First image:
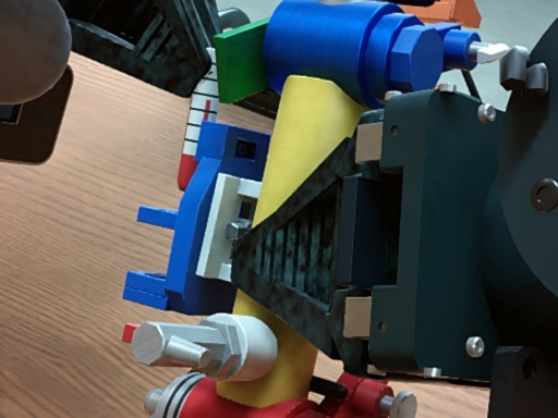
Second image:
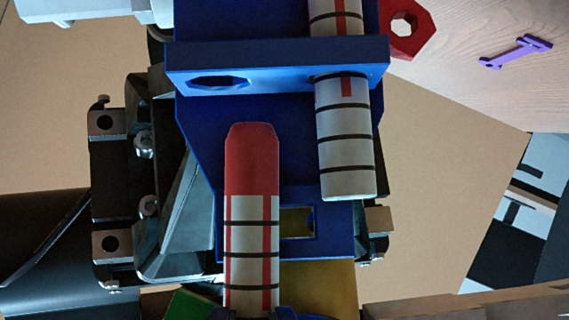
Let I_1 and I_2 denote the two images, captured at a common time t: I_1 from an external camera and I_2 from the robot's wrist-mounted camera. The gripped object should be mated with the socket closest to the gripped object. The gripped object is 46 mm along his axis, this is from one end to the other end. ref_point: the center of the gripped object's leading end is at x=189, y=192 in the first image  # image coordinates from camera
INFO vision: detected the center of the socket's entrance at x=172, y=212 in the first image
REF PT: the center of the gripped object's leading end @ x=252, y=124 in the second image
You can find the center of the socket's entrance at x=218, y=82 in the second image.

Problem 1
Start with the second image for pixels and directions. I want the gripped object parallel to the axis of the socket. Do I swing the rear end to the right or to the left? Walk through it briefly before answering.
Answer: Leading end at x=252, y=124
30 mm back along its center line: x=251, y=306
If it were straight, that would be at x=261, y=307
The difference has a component of 10.0 px to the left
At about 6.17 px/mm, that's 10.0 / 6.17 = 1.6 mm
Its rear end leans asin(1.6 / 30) = 3° that way, so its leading end points to the right
Final answer: right
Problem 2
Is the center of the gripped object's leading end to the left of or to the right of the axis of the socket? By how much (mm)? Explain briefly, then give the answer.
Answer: Leading end at x=252, y=124, socket at x=218, y=82
Gap along the axis ≈ 7.2 mm
Pushed straight in, it lands at x=250, y=82
Its miss has a component of 31.4 px to the right
Scale that way ≈ 5.98 px/mm
Offset = 31.4 / 5.98 = 5.3 mm
Final answer: right, 5.3 mm
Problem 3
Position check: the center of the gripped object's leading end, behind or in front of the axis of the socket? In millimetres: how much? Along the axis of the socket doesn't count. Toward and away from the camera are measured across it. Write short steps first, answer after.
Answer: The second image: leading end at x=252, y=124, socket at x=218, y=82
The first image: leading end at x=189, y=192, socket at x=172, y=212
Let g be the gap along the axis, d the offset away from the second image's camera, and s the offset to the right in the second image
s ≈ 5.3 mm
In the second image it looks 7.0 mm out along the axis: 0.97 g + 0.23 d - 0.01 s = 7.0
In the first image it looks 3.8 mm across the axis (right is positive): 0.73 d + 0.69 s = 3.8
Solving: g = 7.2 mm, d = 0.2 mm
Final answer: behind, 0.2 mm
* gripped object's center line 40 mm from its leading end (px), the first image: x=210, y=68
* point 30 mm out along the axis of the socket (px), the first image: x=191, y=119
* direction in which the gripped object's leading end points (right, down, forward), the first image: [-0.18, 0.98, 0.07]
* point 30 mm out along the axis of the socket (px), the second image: x=226, y=264
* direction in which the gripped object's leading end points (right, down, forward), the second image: [0.00, -1.00, 0.09]
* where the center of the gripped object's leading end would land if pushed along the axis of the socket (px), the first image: x=184, y=213
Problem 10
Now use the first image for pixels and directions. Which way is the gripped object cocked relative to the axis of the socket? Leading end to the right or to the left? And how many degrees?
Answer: right, 1°
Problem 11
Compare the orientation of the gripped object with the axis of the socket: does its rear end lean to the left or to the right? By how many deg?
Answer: left, 1°
